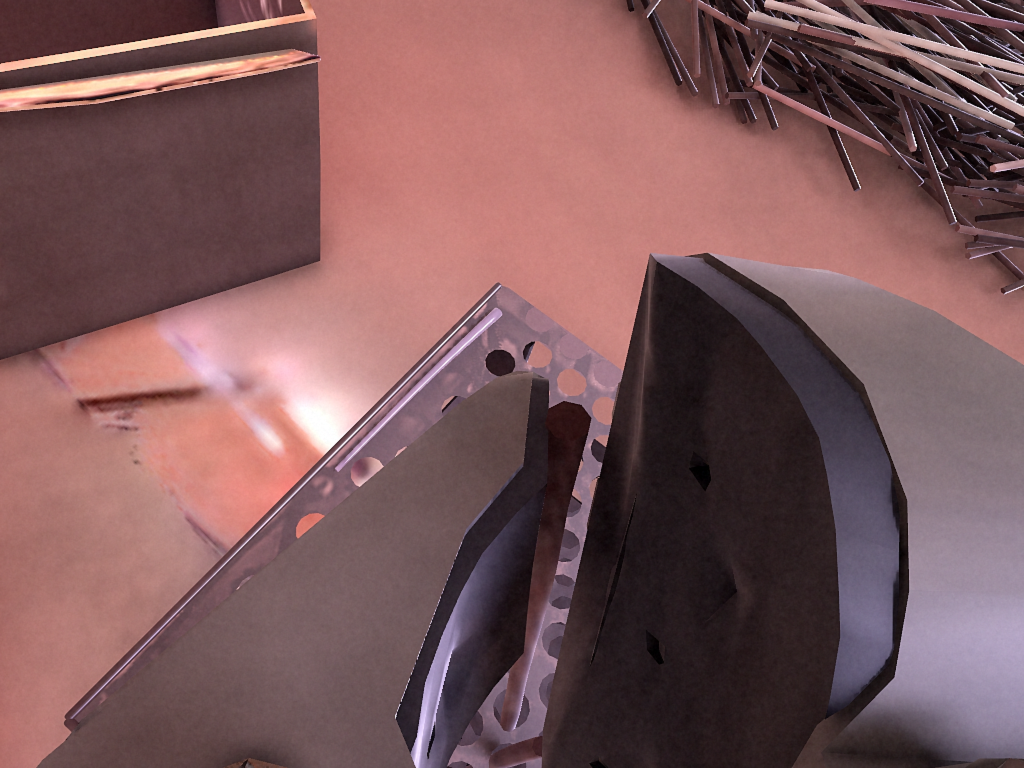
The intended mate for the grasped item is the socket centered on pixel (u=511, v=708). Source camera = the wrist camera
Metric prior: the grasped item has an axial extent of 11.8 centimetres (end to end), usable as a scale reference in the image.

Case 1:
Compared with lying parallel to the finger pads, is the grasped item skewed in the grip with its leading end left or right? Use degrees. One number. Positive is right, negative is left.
0
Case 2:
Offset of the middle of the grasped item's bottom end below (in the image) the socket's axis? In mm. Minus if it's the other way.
4
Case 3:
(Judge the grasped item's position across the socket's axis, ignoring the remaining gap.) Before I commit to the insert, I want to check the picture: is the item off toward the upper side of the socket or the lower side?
It's off toward the lower side in the picture.
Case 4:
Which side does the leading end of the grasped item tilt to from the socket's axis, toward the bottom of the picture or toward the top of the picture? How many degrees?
Down, 7 degrees
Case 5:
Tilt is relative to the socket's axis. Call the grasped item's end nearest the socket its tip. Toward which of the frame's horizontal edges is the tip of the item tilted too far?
Toward the bottom edge
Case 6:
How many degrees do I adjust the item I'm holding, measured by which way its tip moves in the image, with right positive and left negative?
-7°
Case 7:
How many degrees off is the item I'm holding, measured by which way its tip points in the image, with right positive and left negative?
7°
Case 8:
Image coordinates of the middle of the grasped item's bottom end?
(508, 723)
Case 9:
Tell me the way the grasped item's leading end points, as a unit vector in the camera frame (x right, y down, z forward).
[-0.04, 0.55, 0.83]
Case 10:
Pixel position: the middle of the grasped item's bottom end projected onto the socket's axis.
(521, 703)
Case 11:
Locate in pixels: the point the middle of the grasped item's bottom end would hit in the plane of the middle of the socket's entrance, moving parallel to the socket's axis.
(499, 726)
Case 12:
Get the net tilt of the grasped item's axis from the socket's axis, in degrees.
10 degrees
